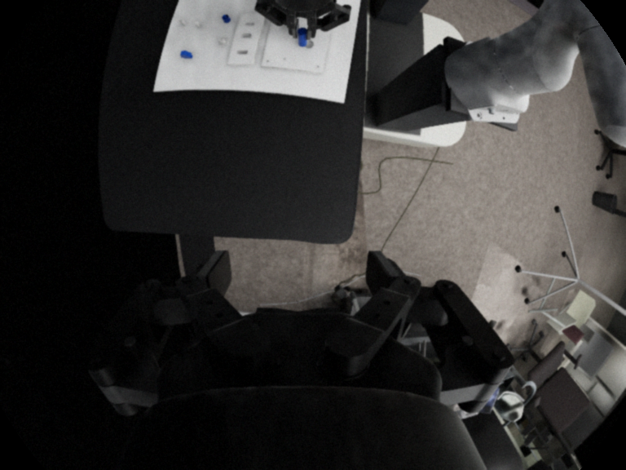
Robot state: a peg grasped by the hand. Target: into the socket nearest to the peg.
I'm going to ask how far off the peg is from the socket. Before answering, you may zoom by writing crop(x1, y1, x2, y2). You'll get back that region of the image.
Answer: crop(250, 0, 350, 100)
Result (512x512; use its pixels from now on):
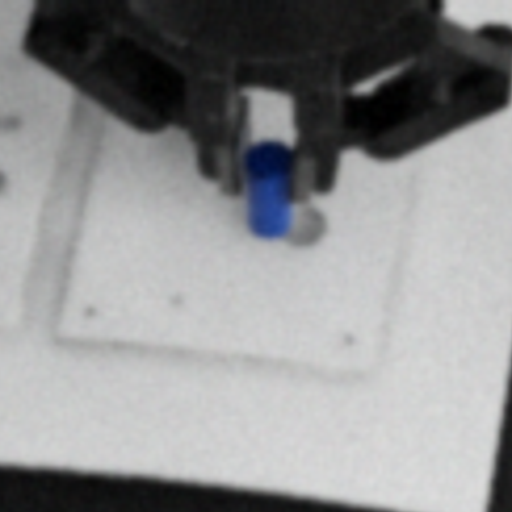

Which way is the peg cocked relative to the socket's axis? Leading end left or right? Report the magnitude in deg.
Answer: 1° left

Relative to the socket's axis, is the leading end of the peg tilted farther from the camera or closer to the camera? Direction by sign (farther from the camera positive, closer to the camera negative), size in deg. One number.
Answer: 0
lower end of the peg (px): (269,221)
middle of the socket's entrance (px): (301,225)
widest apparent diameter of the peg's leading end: 46 px
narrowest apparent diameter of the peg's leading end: 37 px
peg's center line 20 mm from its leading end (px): (269,197)
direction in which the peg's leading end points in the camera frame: [-0.04, -0.31, 0.95]

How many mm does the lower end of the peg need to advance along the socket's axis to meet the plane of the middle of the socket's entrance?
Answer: Can't tell exactly from this far: probably 0 to 20 mm. A closer look would help.
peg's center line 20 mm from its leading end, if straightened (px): (268,197)
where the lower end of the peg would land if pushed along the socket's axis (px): (269,222)
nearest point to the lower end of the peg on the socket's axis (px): (301,224)
